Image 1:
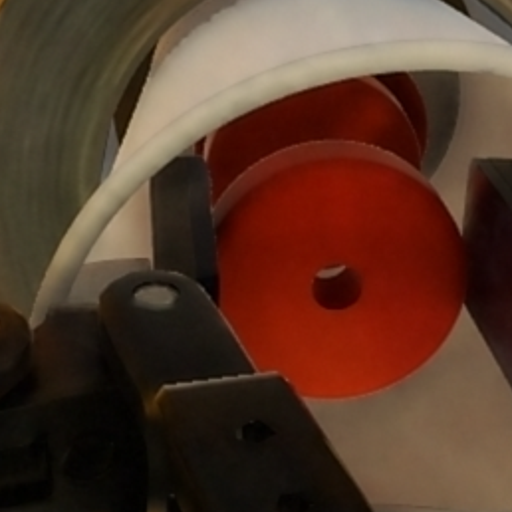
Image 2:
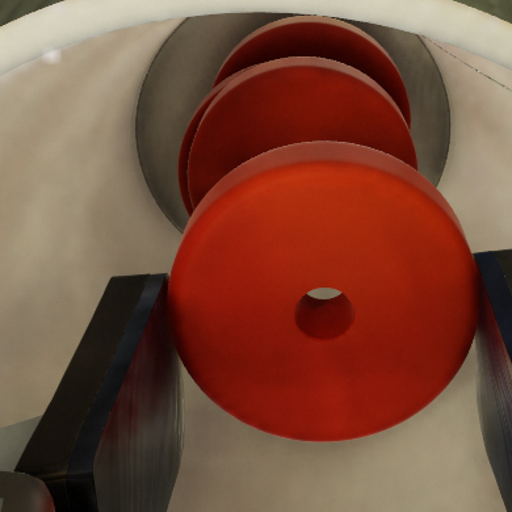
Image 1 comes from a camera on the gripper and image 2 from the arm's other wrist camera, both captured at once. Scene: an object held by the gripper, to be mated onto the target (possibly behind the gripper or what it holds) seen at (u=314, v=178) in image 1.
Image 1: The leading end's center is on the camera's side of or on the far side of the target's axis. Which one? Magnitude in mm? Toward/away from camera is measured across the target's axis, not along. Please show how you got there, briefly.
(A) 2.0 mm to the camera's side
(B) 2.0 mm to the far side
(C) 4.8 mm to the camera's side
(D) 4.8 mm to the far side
Image 1: leading end at (325, 255), target at (314, 178)
Image 2: leading end at (323, 274), target at (303, 181)
Let g be the gap along the axis, d the offset away from image 1's camera, and s the offset to the right in image 1
s ≈ -2.1 mm
In image 1 it looks 11.0 mm out along the axis: 0.43 g + 0.9 d + 0.01 s = 11.0
In image 2 it looks 11.7 mm out along the axis: 0.36 g - 0.85 d + 0.38 s = 11.7
Solving: g = 29.9 mm, d = -2.0 mm
Answer: A

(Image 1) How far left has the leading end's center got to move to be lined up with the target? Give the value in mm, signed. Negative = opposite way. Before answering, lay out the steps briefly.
Leading end at (325, 255), target at (314, 178)
Gap along the axis ≈ 29.9 mm
Pushed straight on, it lands at (299, 171)
Its miss has a component of 12.5 px left
Scale that way ≈ 5.91 px/mm
Offset = 12.5 / 5.91 = 2.1 mm
Answer: -2.1
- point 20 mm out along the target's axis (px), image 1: (332, 232)
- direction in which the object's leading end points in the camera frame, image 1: [-0.02, -0.28, 0.96]
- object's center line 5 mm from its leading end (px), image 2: (324, 293)
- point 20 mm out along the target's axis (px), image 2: (302, 234)
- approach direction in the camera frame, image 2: [-0.04, -0.26, 0.97]
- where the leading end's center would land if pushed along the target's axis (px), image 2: (320, 187)

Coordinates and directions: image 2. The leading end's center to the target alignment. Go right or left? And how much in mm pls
left, 2.7 mm
